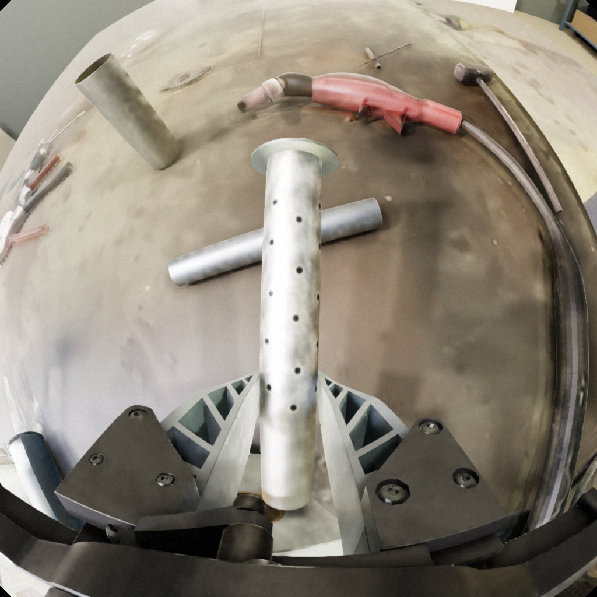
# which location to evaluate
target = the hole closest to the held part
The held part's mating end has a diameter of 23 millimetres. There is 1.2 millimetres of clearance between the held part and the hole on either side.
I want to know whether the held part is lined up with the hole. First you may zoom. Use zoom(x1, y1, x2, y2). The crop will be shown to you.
zoom(210, 330, 430, 550)
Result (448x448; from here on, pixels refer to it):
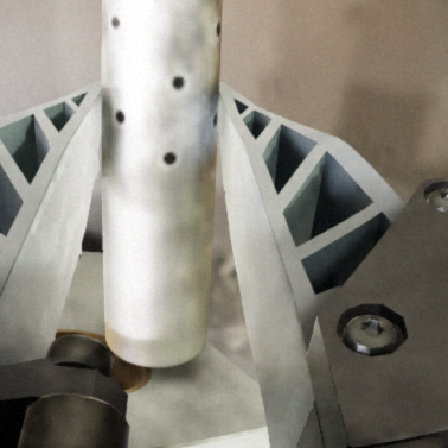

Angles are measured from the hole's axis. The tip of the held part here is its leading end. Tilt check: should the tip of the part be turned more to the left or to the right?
left

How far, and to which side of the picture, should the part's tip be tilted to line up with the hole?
11° to the left

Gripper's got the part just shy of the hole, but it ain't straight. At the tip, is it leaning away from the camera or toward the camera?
Away

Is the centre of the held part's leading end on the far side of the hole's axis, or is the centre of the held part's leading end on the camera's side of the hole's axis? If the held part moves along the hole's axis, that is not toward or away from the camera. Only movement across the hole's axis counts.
far side

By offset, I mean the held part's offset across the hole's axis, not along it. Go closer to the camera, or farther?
Closer.

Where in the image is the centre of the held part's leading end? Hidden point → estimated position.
(156, 337)

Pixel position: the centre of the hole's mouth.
(87, 360)

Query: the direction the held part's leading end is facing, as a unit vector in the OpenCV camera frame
[-0.03, 1.00, -0.01]

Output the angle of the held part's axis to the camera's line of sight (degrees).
51°

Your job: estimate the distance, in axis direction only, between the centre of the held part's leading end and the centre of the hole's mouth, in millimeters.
5.1 mm

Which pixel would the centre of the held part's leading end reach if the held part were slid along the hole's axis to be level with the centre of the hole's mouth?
(151, 355)

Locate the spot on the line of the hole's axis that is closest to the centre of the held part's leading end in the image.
(92, 341)
